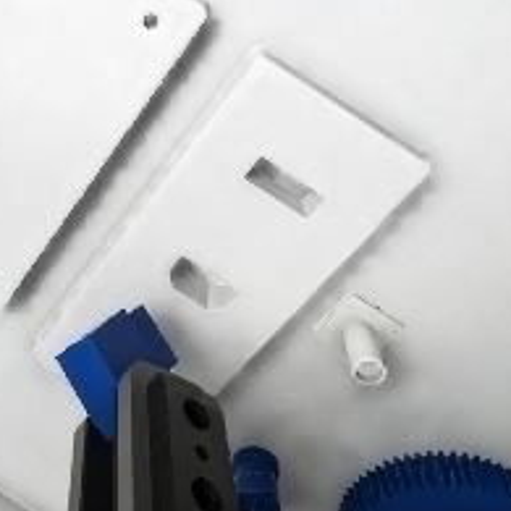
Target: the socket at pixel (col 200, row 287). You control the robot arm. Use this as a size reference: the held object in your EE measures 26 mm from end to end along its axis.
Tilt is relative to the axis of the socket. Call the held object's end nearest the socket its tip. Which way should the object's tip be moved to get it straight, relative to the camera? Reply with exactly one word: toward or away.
toward
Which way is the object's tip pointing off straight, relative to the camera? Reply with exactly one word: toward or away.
away
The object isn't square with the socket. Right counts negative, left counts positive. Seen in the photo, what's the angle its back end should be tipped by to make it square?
-21°
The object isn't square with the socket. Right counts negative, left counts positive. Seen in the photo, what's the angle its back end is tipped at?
21°
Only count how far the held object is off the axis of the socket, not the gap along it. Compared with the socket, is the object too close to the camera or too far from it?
Too far
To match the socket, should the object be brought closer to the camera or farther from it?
Closer
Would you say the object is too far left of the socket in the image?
Yes
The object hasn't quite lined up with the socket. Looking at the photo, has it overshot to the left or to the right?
It has overshot to the left.
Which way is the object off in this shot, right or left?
It's off to the left.
